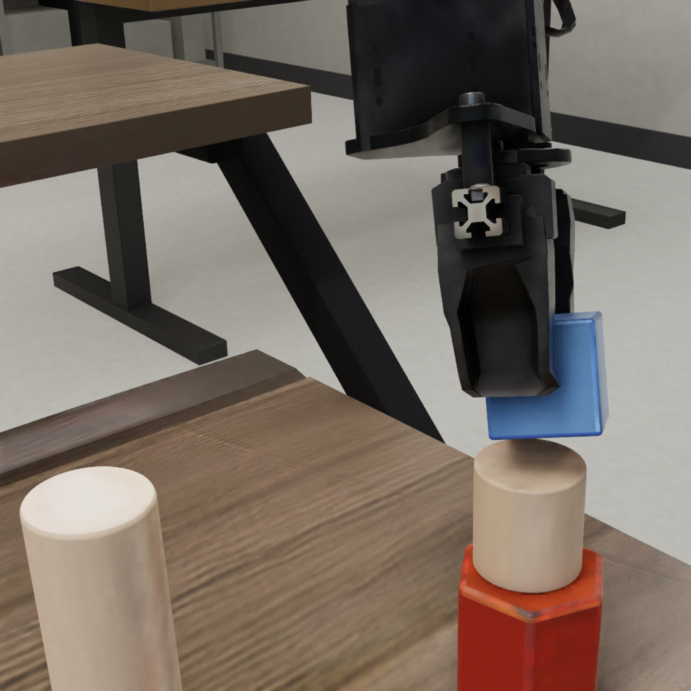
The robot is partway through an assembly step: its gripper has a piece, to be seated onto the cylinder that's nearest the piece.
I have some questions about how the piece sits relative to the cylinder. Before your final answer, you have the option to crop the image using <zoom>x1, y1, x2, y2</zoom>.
<zoom>461, 350, 691, 580</zoom>
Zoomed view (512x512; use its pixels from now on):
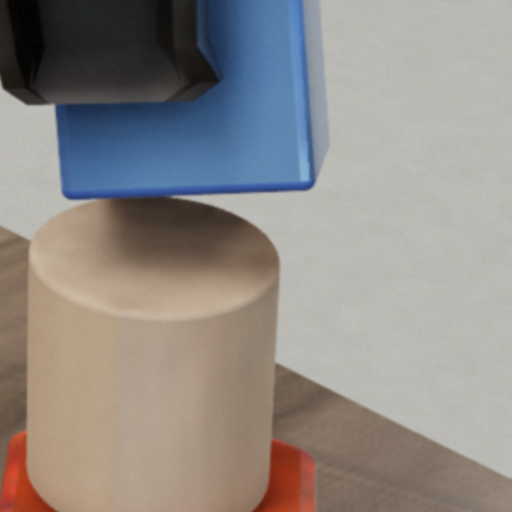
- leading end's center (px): [200, 175]
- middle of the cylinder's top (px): [153, 251]
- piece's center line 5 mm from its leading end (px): [197, 132]
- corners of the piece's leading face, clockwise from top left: [98, 161], [331, 150], [315, 192], [60, 202]
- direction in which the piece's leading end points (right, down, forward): [0.09, 0.99, 0.07]
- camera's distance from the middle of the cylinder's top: 30.0 cm
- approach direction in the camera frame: [0.03, 0.92, 0.39]
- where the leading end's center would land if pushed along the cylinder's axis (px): [197, 237]
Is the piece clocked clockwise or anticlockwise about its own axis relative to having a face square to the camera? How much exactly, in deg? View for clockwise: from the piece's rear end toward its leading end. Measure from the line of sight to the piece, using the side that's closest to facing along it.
clockwise, 7 degrees
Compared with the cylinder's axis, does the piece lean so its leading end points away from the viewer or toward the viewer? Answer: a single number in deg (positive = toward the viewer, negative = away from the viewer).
18
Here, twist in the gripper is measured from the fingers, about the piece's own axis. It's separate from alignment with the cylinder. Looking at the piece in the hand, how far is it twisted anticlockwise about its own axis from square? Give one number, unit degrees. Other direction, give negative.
-1
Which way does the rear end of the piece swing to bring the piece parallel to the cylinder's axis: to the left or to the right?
right
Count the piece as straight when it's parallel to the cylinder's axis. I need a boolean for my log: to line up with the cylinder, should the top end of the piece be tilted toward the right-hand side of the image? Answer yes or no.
yes
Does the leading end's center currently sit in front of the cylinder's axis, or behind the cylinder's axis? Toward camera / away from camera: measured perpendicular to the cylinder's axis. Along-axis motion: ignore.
behind
